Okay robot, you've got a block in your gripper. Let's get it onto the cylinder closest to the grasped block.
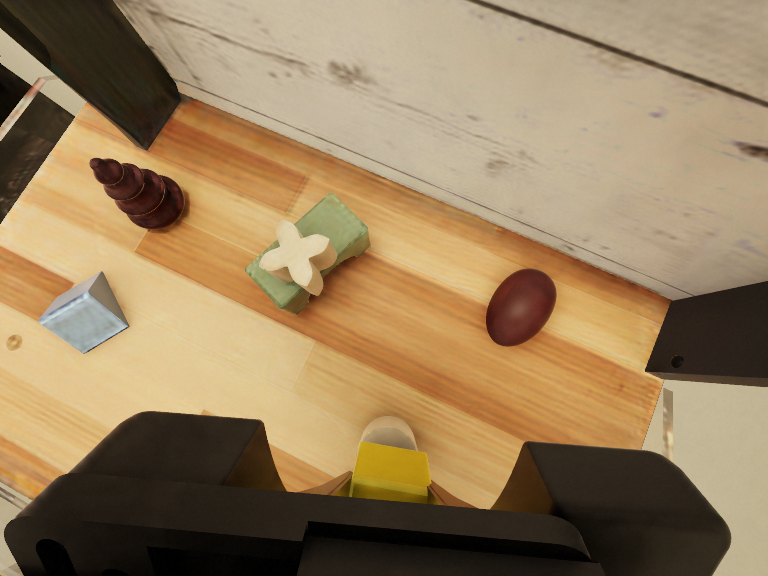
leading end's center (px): (388, 478)
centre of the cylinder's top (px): (387, 459)
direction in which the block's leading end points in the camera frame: [0.04, -0.02, 1.00]
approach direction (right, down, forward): [0.03, 0.20, 0.98]
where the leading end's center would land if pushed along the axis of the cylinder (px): (388, 474)
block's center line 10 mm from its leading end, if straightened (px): (387, 486)
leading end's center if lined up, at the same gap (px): (387, 462)
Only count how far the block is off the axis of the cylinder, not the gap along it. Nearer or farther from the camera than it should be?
farther
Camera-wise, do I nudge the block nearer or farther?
nearer
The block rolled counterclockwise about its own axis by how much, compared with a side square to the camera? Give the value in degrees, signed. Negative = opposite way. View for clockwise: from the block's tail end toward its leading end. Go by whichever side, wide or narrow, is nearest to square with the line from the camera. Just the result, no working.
-7
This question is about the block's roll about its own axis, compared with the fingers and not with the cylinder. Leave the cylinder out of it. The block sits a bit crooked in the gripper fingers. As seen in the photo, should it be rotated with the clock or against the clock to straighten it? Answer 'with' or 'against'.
against
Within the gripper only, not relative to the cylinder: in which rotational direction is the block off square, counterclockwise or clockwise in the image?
Clockwise
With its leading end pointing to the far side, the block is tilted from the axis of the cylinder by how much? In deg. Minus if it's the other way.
-13
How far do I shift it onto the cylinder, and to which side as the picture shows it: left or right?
1 mm to the left
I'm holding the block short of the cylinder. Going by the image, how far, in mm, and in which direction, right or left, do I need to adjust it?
1 mm, left
